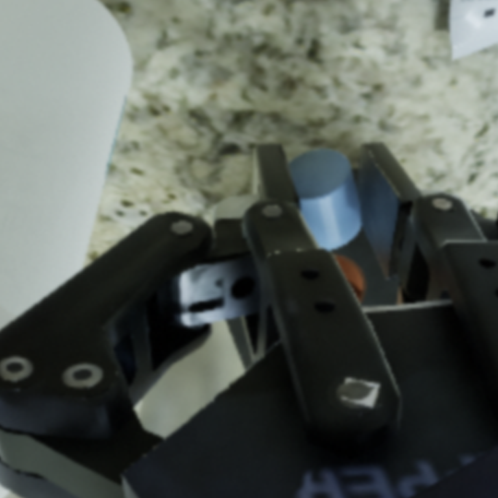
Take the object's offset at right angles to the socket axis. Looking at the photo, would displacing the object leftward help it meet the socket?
Yes
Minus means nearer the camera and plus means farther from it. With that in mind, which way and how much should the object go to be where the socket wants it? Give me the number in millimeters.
-10.3 mm
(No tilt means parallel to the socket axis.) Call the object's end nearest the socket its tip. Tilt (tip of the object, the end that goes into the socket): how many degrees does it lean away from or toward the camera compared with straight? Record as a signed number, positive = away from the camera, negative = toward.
-7°
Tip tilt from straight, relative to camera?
7° toward the camera.
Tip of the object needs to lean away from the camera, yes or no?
Yes
